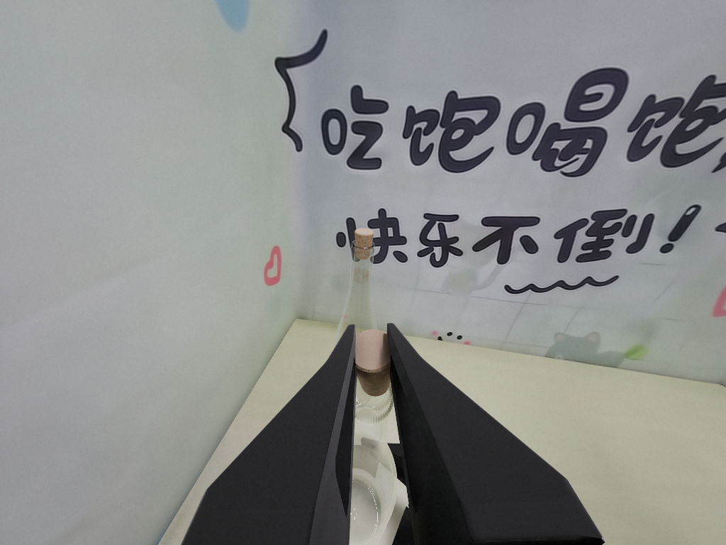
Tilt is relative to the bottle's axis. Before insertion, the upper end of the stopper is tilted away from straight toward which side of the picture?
Left
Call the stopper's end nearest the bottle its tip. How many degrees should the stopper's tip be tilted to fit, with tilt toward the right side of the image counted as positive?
-7°
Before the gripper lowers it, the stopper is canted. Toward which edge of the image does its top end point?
Left
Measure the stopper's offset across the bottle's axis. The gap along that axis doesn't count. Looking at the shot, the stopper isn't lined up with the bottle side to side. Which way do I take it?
Left
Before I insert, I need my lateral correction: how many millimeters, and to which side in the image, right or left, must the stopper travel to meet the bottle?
2.4 mm, left
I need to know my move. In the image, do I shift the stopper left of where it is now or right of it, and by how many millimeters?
Left of it, 2.4 mm
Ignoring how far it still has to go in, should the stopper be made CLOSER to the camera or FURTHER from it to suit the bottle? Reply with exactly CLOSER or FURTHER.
FURTHER
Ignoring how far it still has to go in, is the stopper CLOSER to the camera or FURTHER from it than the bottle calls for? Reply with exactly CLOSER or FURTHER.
CLOSER
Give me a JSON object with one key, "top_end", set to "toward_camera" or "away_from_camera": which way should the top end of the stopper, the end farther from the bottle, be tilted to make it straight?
{"top_end": "away_from_camera"}
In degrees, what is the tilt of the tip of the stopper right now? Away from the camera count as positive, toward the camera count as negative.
+8°
